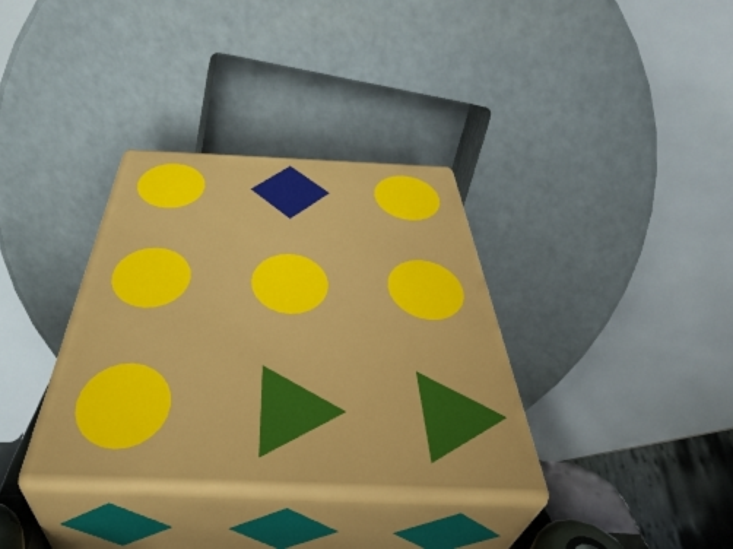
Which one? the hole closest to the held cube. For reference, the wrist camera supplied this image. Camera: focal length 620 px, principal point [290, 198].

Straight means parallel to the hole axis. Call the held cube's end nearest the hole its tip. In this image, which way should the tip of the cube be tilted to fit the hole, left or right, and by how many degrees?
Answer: Left, 2 degrees
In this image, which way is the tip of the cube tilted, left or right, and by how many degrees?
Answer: Right, 2 degrees
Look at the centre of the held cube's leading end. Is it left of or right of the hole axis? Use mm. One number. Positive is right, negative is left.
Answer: -10
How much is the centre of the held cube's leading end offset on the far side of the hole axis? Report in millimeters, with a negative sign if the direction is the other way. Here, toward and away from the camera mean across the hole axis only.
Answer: +5
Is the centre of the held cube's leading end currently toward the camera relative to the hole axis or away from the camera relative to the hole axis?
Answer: Away
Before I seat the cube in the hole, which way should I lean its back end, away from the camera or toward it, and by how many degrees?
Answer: Toward the camera, by 24 degrees.
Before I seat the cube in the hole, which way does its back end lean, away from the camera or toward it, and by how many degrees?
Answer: Away from the camera, by 24 degrees.
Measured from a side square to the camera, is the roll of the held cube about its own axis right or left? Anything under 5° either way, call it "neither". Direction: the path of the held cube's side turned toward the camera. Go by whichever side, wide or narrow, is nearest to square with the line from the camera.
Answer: neither
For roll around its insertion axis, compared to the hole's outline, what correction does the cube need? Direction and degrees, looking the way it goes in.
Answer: Clockwise 8°
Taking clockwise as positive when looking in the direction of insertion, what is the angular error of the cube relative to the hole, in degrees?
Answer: -8°
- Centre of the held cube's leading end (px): [280, 264]
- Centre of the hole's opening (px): [323, 214]
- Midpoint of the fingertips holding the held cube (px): [279, 340]
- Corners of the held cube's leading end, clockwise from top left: [123, 145], [453, 163], [394, 349], [151, 340]
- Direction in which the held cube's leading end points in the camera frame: [0.00, -0.68, 0.74]
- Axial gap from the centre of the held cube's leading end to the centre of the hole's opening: 14 mm
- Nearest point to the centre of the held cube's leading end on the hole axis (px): [327, 237]
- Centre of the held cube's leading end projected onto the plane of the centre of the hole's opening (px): [281, 238]
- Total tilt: 24°
